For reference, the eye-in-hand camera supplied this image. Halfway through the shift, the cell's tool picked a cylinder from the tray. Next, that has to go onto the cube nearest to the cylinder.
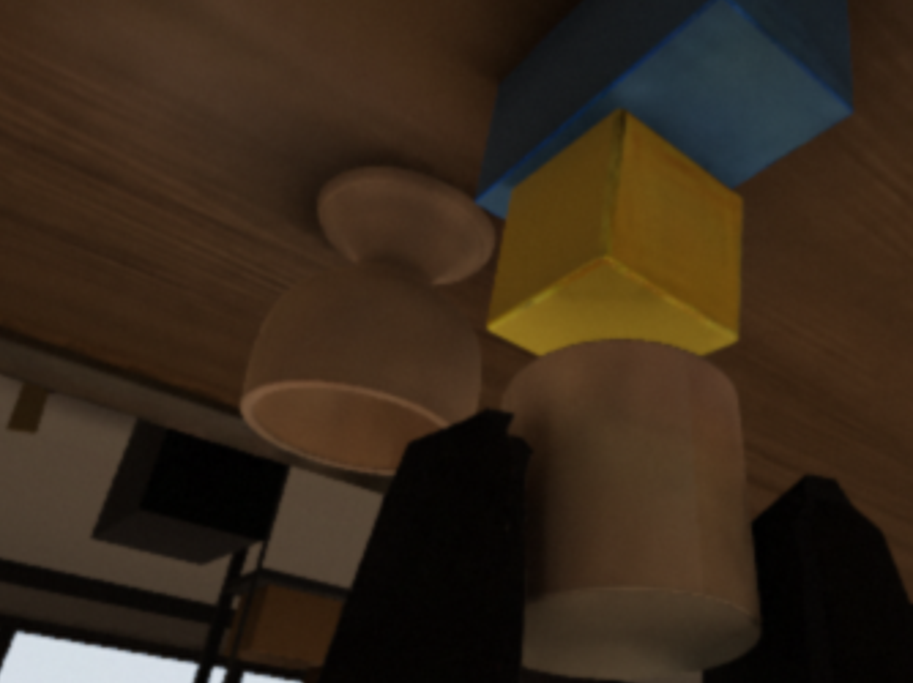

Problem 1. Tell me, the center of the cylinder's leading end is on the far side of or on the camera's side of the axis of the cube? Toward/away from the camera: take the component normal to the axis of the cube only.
camera's side
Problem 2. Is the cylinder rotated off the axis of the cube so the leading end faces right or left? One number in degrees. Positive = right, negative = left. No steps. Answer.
-5.0
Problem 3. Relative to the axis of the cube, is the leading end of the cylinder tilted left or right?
left
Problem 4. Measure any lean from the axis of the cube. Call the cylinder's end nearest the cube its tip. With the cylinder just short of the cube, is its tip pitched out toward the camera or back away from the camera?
Back away from the camera
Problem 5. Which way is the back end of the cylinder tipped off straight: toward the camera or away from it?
The back end is tipped toward the camera.
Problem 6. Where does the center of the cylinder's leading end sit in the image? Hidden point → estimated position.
[619, 408]
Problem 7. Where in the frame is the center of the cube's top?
[610, 335]
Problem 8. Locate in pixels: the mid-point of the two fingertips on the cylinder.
[628, 476]
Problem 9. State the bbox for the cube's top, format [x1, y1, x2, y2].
[481, 256, 743, 395]
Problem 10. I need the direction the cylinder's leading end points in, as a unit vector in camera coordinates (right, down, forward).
[0.00, -0.82, 0.58]
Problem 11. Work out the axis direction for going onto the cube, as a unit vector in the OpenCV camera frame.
[0.09, -0.88, 0.47]
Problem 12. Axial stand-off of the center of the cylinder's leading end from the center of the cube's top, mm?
21.0 mm
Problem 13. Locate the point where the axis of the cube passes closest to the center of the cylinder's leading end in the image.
[598, 458]
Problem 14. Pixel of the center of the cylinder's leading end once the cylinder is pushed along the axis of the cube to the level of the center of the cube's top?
[632, 274]
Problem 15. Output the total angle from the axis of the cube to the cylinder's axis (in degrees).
8.8
